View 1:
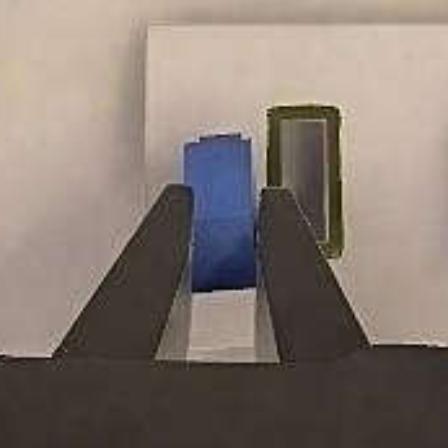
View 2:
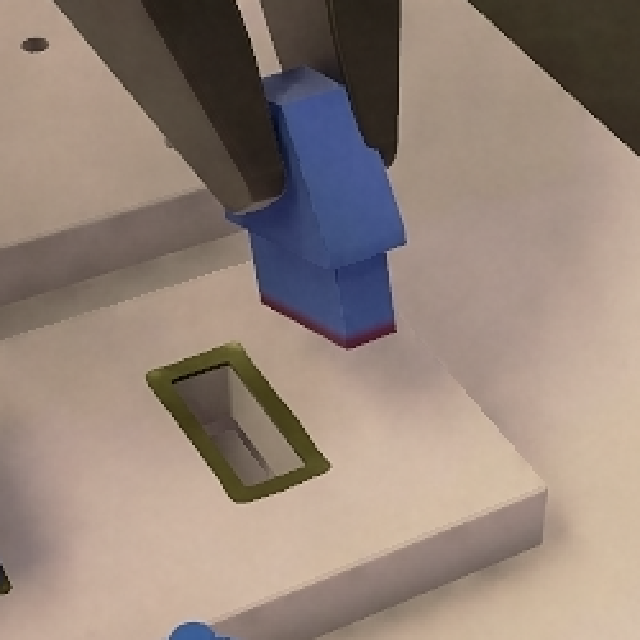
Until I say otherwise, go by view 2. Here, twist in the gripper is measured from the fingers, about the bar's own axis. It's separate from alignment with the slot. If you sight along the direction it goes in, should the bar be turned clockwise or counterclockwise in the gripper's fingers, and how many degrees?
Clockwise, 8.0 degrees
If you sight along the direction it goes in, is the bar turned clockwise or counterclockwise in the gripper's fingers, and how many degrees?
Counterclockwise, 8.0 degrees
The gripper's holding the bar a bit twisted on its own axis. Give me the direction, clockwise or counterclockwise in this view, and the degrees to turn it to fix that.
Clockwise, 8.0°
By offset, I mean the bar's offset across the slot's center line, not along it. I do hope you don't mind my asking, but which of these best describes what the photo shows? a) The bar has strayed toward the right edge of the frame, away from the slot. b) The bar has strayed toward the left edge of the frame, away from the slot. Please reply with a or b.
a
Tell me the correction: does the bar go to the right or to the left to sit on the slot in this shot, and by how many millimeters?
To the left, 10.1 millimeters
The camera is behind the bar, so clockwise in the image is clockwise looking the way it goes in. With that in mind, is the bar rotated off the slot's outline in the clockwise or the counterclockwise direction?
It's rotated off in the counterclockwise direction.
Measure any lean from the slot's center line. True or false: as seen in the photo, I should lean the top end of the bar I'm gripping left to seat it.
False
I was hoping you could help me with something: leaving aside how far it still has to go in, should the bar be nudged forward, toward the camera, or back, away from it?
forward
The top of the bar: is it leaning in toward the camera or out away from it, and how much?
Out away from the camera, 16.0 degrees
